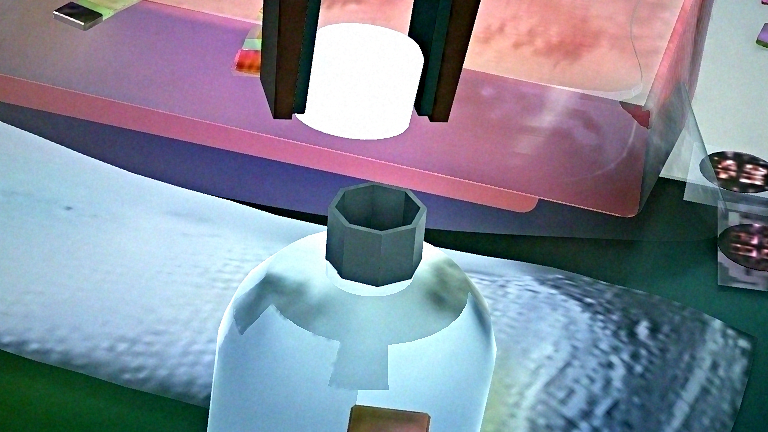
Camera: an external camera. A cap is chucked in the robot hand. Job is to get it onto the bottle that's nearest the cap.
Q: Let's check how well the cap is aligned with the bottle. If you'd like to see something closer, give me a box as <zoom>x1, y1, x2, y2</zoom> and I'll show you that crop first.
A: <zoom>230, 0, 510, 280</zoom>
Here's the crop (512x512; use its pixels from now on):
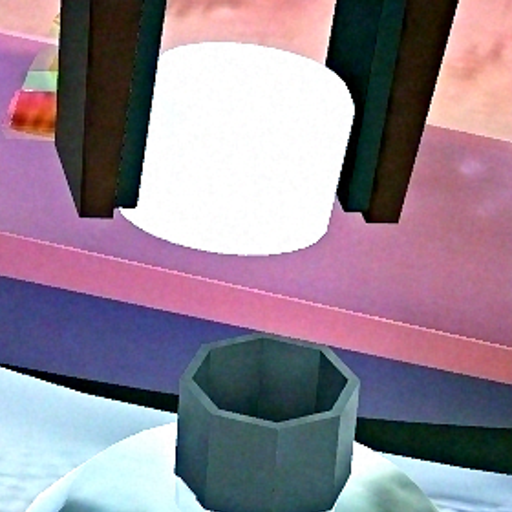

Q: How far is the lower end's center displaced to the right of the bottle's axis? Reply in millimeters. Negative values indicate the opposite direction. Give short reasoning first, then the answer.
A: Lower end at (222, 209), bottle at (269, 379)
Gap along the axis ≈ 18.8 mm
Pushed straight on, it lands at (213, 331)
Its miss has a component of 59.2 px left
Scale that way ≈ 7.57 px/mm
Offset = 59.2 / 7.57 = 7.8 mm
=> -7.8

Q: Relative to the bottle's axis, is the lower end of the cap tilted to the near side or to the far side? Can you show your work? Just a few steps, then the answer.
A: If it were straight, the cap would be seen about 60° from end-on
It's seen about 67° from end-on
Its tail end leans 67 - 60 = 7° to the far side, so its lower end points to the near side
=> near side

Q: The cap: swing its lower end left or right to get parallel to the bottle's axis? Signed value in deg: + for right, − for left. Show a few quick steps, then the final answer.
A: Lower end at (222, 209)
10 mm back along its center line: (232, 138)
If it were straight, that would be at (227, 142)
The difference has a component of 5.0 px right
At about 7.76 px/mm, that's 5.0 / 7.76 = 0.6 mm
Its tail end leans asin(0.6 / 10) = 3° that way, so its lower end points left
=> 3

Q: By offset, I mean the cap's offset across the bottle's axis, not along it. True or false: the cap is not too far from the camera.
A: False

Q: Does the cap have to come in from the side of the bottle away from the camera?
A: Yes
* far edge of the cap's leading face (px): (225, 168)
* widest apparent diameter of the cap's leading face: 214 px
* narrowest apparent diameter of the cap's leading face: 84 px
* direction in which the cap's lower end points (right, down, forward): [-0.14, 0.89, 0.44]
